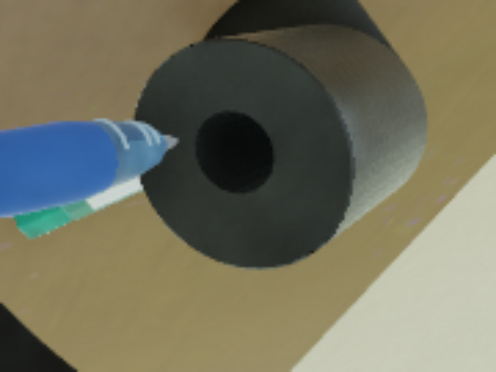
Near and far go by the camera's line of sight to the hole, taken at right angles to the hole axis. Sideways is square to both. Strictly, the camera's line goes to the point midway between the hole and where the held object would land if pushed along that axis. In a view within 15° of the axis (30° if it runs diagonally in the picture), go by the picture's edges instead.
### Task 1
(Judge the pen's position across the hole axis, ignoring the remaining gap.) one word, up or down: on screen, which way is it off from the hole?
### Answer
up
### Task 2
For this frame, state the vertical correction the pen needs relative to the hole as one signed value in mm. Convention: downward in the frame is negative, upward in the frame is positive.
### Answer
-4.7 mm
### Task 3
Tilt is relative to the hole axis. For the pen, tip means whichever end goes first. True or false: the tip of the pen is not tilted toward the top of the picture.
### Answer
True
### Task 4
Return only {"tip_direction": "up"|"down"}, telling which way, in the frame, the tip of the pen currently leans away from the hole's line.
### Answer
{"tip_direction": "down"}
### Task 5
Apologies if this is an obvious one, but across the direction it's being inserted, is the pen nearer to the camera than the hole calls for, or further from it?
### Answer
further
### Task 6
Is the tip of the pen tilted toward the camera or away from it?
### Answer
toward
